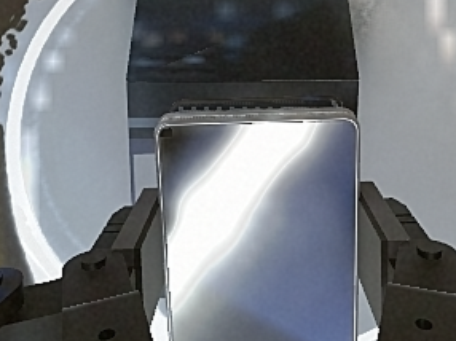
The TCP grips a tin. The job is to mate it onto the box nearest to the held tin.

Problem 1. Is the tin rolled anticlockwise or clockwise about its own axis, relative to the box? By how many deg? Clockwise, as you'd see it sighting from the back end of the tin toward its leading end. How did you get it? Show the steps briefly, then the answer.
Across its leading end, its midline runs from (176, 213) to (341, 208)
Matched to the box, that would run from (176, 211) to (341, 210)
So it's rolled about 2° anticlockwise
=> 2 degrees anticlockwise
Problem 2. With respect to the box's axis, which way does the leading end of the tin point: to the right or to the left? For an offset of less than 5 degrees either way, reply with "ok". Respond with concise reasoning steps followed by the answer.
Leading end at (259, 211)
20 mm back along its center line: (260, 253)
If it were straight, that would be at (261, 252)
The difference has a component of 0.8 px to the left
At about 3.78 px/mm, that's 0.8 / 3.78 = 0.2 mm
Its back end leans asin(0.2 / 20) = 1° that way, so its leading end points to the right
=> ok
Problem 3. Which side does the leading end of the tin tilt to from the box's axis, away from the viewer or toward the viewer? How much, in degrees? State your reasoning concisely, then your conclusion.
If it were straight, the tin would be seen about 31° from end-on
It's seen about 32° from end-on
Its back end leans 32 - 31 = 1° away from the viewer, so its leading end points toward the viewer
=> 1 degree toward
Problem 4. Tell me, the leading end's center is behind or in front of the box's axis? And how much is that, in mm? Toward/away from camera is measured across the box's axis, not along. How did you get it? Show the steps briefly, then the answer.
Leading end at (259, 211), box at (243, 192)
Gap along the axis ≈ 20.9 mm
Pushed straight on, it lands at (257, 178)
Its miss has a component of 13.7 px toward the viewer
Scale that way ≈ 2.69 px/mm
Offset = 13.7 / 2.69 = 5.1 mm
=> 5.1 mm in front
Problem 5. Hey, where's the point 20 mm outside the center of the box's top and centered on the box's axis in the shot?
(243, 225)
